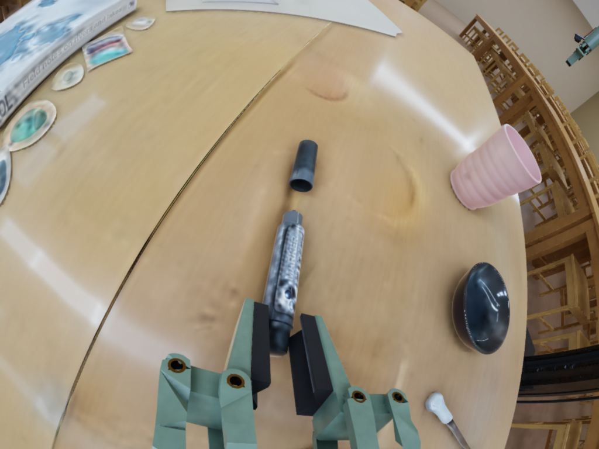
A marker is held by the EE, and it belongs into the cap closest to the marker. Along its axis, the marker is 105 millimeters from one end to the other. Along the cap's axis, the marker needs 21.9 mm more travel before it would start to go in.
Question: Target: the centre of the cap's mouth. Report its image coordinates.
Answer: (300, 185)
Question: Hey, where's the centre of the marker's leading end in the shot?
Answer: (294, 210)
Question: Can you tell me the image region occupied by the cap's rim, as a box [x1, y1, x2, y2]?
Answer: [290, 179, 311, 191]
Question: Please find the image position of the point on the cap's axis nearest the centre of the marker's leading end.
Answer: (296, 209)
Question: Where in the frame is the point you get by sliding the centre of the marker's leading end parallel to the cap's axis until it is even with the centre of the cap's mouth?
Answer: (298, 186)
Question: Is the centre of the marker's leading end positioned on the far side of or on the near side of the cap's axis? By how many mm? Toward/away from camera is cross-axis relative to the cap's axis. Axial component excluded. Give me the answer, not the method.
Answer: Far side, 1.9 mm
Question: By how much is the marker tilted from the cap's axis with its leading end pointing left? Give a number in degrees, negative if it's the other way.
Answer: 1
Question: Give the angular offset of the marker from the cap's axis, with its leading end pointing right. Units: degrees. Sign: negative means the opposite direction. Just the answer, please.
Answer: -1
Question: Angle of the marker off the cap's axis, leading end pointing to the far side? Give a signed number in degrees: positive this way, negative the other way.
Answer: 15
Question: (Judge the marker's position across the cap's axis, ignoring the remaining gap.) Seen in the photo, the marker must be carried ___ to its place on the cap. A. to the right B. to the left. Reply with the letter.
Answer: A
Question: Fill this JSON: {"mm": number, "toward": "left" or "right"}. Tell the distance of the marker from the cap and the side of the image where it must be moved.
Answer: {"mm": 1.5, "toward": "right"}
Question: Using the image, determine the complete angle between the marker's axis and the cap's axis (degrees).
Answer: 15 degrees
